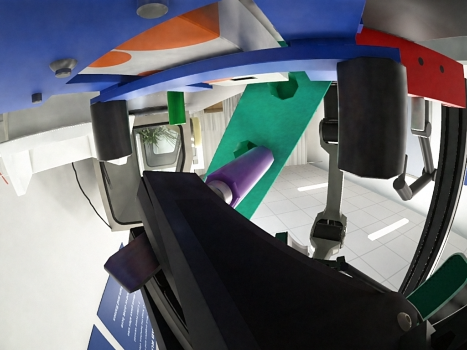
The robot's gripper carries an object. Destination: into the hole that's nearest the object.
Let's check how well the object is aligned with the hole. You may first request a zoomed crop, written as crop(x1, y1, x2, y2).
crop(200, 100, 310, 210)
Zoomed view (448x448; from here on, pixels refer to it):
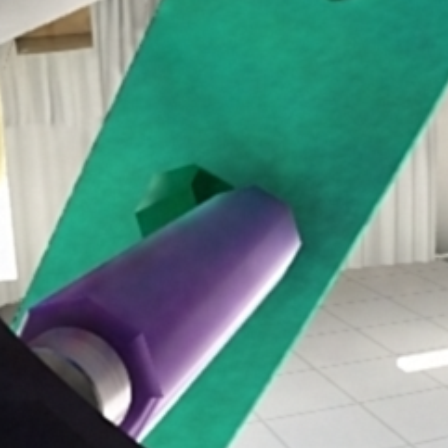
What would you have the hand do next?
Shift the object 13 mm left. Then guide it straight in.
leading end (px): (252, 233)
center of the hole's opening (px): (189, 221)
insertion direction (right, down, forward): [0.37, -0.29, 0.88]
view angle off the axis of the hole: 21.7 degrees
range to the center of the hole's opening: 16.8 cm
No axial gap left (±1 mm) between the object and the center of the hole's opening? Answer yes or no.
no
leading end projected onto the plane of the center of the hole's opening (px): (255, 230)
